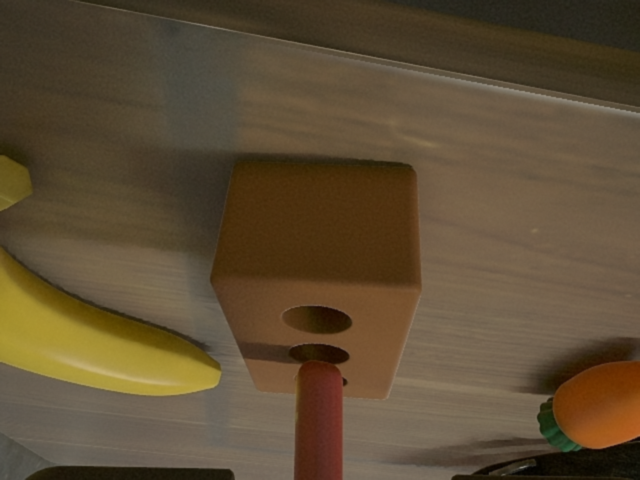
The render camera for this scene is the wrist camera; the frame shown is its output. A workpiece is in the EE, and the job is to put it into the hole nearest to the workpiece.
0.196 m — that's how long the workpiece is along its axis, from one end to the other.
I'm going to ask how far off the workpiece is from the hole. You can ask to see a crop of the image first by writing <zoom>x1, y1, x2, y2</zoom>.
<zoom>220, 260, 440, 480</zoom>
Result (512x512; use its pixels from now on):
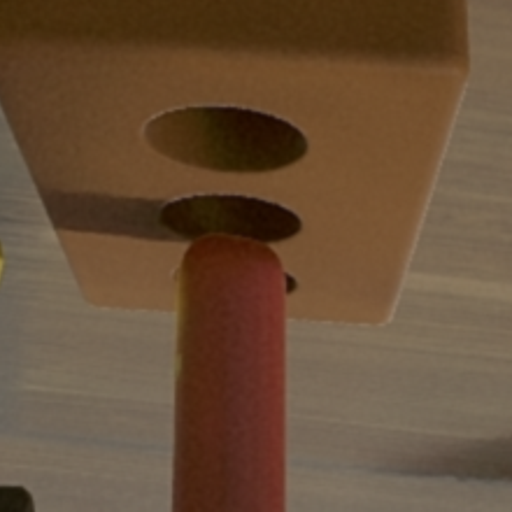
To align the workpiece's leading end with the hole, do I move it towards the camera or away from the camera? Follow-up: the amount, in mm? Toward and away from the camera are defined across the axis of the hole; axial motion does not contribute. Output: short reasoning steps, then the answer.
Leading end at [231, 241], hole at [229, 220]
Gap along the axis ≈ 2.3 mm
Pushed straight in, it lands at [232, 226]
Its miss has a component of 5.2 px away from the camera
Scale that way ≈ 2.47 px/mm
Offset = 5.2 / 2.47 = 2.1 mm
So: 2.1 mm towards
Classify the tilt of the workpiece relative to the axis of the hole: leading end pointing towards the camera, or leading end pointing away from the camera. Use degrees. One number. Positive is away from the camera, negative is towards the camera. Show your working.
Leading end at [231, 241]
30 mm back along its center line: [210, 464]
If it were straight, that would be at [215, 467]
The difference has a component of 2.5 px towards the camera
At about 1.42 px/mm, that's 2.5 / 1.42 = 1.8 mm
Its back end leans asin(1.8 / 30) = 3° that way, so its leading end points away from the camera
So: 3
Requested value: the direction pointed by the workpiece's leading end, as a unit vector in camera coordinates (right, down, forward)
[0.09, -0.80, 0.59]
